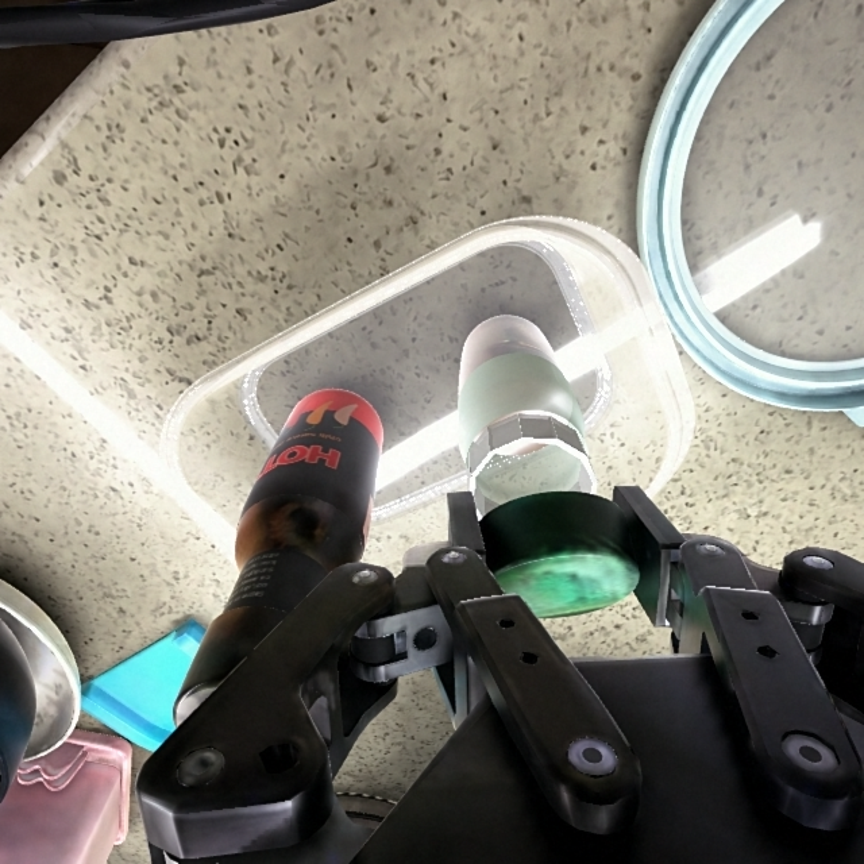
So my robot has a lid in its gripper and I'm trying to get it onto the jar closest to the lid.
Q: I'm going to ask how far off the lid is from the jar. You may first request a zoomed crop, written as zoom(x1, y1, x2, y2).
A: zoom(410, 360, 720, 670)
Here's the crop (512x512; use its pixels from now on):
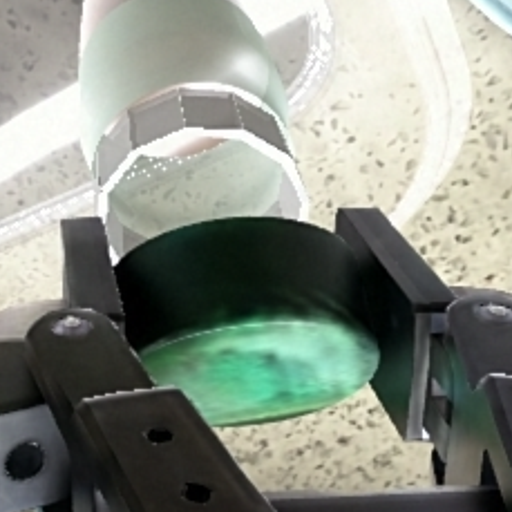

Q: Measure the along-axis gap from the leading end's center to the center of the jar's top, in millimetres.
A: 8.2

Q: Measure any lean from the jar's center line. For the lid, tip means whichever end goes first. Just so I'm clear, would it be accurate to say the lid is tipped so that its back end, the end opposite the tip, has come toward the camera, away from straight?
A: No

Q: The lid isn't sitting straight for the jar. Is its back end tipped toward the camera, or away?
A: Away

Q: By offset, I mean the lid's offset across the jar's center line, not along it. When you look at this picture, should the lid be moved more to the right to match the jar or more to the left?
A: left

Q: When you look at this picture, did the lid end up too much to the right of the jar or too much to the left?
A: right

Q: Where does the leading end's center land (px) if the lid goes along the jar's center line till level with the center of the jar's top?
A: (221, 251)

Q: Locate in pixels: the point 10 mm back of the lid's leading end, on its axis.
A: (237, 337)

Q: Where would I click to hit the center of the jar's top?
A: (201, 219)

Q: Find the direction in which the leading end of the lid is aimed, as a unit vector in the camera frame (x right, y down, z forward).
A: [-0.03, -0.79, 0.62]

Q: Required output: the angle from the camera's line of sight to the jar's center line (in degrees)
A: 35.7

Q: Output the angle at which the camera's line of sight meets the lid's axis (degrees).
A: 62.5

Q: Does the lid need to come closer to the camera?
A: Yes.

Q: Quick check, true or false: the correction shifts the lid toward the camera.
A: True

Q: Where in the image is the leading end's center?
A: (227, 281)
